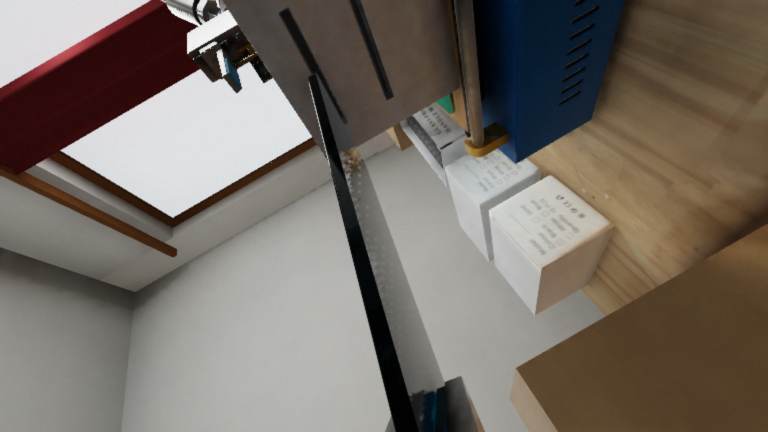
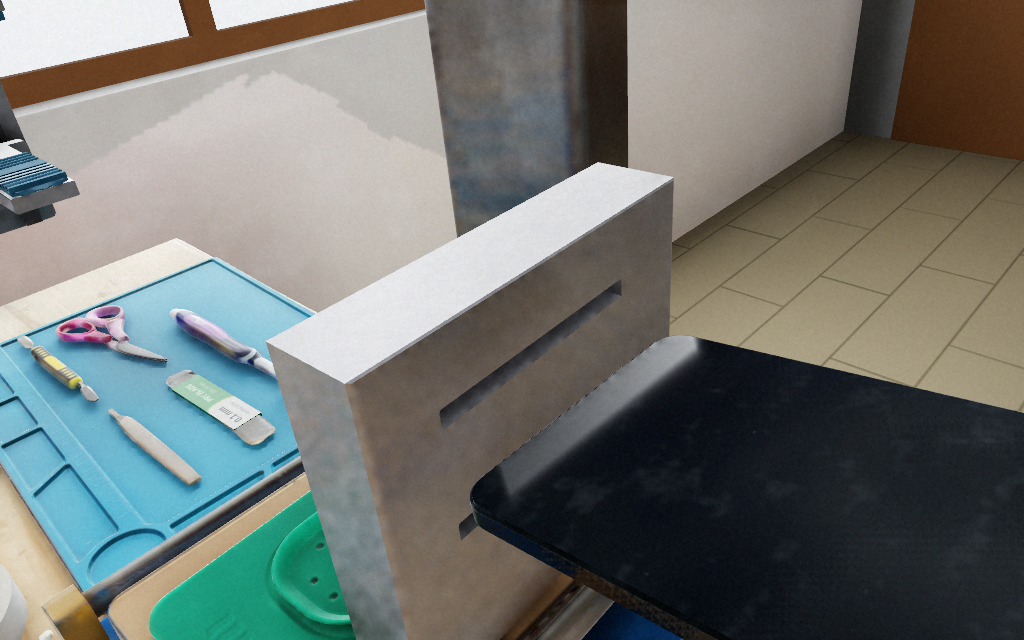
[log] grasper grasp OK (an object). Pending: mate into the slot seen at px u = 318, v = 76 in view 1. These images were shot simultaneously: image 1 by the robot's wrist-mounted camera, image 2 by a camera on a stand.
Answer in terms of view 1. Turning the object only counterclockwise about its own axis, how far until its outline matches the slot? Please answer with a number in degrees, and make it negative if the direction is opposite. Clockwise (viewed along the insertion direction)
0

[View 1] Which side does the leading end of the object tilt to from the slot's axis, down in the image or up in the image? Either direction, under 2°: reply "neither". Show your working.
Leading end at [340, 125]
50 mm back along its center line: [358, 181]
If it were straight, that would be at [369, 172]
The difference has a component of 7.2 px down in the image
At about 1.59 px/mm, that's 7.2 / 1.59 = 4.5 mm
Its tail end leans asin(4.5 / 50) = 5° that way, so its leading end points up in the image
Final answer: Up

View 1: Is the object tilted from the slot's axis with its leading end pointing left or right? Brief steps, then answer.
Leading end at [340, 125]
50 mm back along its center line: [358, 181]
If it were straight, that would be at [369, 172]
The difference has a component of 10.9 px left
At about 1.95 px/mm, that's 10.9 / 1.95 = 5.6 mm
Its tail end leans asin(5.6 / 50) = 6° that way, so its leading end points right
Final answer: Right

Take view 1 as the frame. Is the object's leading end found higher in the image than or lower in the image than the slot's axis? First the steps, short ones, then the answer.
Leading end at [340, 125], slot at [318, 76]
Gap along the axis ≈ 26.6 mm
Pushed straight in, it lands at [328, 106]
Its miss has a component of 31.8 px down in the image
Scale that way ≈ 1.58 px/mm
Offset = 31.8 / 1.58 = 20.1 mm
Final answer: Lower

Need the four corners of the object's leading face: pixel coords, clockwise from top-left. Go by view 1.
[308, 76], [316, 72], [364, 162], [358, 165]

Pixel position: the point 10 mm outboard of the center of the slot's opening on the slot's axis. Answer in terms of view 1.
[322, 82]

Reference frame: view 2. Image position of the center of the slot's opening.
[541, 346]

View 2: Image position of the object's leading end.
[576, 411]

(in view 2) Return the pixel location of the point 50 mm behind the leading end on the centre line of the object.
[791, 486]

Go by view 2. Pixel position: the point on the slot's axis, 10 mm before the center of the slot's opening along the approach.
[572, 358]

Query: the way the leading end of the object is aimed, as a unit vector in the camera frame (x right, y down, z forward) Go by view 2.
[-0.71, -0.19, 0.68]

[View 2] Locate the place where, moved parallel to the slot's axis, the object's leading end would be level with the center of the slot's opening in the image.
[489, 372]

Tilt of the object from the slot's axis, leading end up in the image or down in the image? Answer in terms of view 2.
Down

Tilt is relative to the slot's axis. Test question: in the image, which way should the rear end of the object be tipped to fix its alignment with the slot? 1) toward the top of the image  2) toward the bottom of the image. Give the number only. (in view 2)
2
